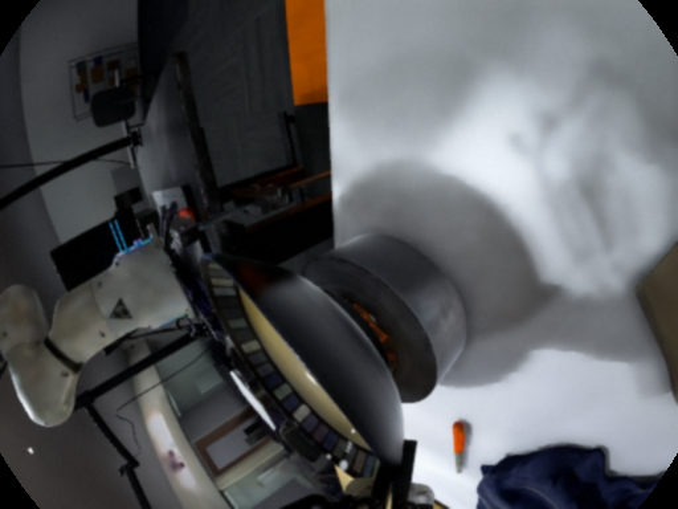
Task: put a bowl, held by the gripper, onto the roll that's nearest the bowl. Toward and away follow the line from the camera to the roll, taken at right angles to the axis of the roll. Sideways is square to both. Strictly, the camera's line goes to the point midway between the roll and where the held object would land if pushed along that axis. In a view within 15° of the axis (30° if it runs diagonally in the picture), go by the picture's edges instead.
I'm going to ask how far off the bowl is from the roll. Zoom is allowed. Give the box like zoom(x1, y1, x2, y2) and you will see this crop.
zoom(210, 140, 560, 490)
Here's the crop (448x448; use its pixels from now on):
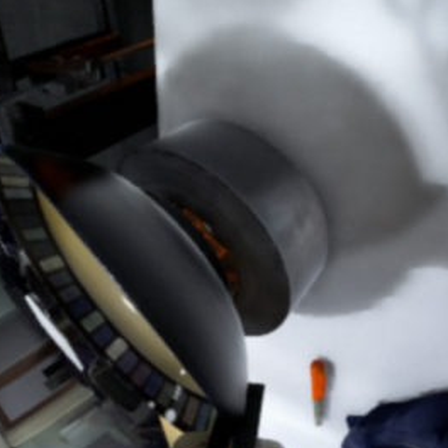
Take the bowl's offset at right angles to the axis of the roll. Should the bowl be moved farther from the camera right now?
Yes
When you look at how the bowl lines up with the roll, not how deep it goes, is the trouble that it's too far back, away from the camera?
No
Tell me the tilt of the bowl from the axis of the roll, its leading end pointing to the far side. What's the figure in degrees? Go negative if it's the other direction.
-1
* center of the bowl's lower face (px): (168, 255)
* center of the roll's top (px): (189, 254)
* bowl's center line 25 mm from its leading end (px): (136, 280)
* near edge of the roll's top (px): (247, 206)
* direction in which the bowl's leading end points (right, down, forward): [0.71, -0.42, 0.56]
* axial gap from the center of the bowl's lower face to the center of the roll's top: 15.7 mm
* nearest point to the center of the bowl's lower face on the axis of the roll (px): (171, 268)
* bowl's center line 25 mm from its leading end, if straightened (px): (137, 280)
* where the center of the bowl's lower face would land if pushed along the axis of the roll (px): (186, 241)
